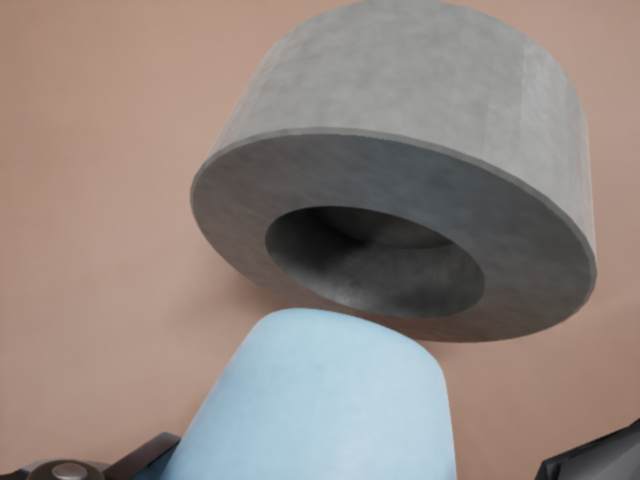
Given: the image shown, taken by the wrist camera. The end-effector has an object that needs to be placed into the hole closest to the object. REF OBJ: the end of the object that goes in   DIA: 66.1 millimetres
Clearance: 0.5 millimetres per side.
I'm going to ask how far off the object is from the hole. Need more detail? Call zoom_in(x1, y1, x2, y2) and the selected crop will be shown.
zoom_in(110, 90, 500, 480)
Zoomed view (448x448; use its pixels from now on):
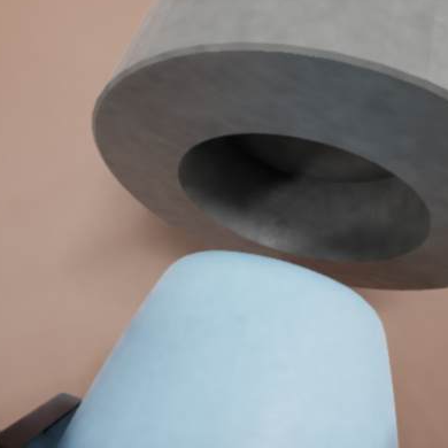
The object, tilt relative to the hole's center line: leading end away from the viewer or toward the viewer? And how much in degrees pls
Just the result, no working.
1° away
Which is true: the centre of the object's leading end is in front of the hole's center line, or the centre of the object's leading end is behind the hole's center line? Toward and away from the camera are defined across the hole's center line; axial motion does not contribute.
behind
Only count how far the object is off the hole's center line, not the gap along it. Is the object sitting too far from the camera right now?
Yes
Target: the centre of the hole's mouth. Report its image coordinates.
(296, 209)
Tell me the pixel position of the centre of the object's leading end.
(275, 287)
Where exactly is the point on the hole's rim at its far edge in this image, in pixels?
(285, 251)
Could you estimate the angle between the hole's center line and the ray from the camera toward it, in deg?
64
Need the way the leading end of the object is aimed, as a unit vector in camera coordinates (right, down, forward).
[0.28, -0.83, 0.48]
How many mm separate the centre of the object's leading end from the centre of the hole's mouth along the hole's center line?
21 mm
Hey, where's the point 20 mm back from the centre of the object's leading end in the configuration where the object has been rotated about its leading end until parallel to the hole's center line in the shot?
(254, 369)
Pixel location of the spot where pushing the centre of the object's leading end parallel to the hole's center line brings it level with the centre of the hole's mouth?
(293, 216)
